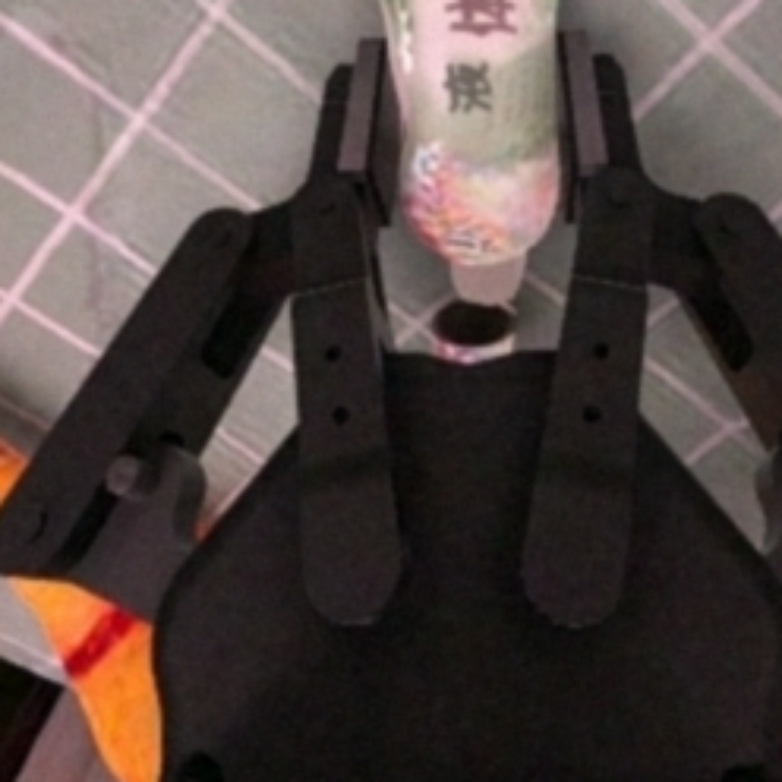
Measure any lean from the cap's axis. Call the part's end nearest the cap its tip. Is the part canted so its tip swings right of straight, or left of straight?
Right
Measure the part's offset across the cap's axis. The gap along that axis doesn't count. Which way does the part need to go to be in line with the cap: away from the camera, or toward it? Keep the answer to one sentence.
It needs to go away from the camera.
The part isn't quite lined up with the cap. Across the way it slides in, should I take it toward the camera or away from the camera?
away
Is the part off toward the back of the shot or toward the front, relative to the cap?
Toward the front
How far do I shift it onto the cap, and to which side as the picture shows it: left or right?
4.3 mm to the left
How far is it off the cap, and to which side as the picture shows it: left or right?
4.3 mm to the right
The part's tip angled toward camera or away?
away
